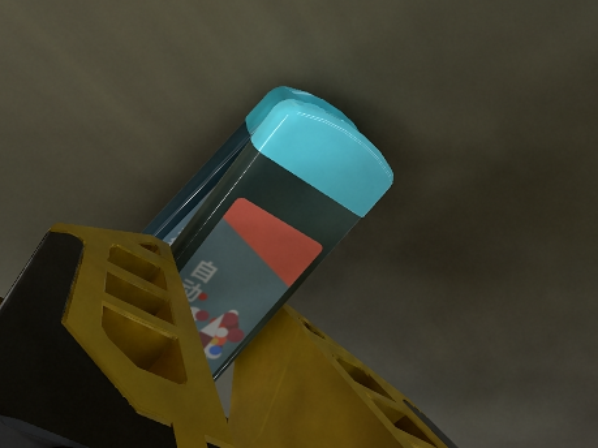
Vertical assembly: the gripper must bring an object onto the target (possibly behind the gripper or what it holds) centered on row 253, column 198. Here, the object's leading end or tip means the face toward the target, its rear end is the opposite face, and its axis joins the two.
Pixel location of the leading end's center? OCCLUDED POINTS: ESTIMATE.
(199, 296)
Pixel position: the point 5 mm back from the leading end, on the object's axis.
(200, 311)
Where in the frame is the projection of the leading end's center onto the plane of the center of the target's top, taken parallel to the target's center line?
(197, 244)
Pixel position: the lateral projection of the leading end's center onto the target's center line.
(200, 304)
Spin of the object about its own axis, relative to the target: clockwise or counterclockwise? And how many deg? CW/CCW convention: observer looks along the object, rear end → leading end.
0 degrees
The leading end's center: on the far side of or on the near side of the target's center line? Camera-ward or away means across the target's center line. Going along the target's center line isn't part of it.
Near side
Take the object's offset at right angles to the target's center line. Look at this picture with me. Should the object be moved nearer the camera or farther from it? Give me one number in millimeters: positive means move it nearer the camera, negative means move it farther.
-3.9 mm
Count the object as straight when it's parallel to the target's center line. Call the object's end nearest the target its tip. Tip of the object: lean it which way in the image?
Right
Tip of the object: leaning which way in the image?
Left
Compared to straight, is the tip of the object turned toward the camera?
No
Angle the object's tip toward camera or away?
toward
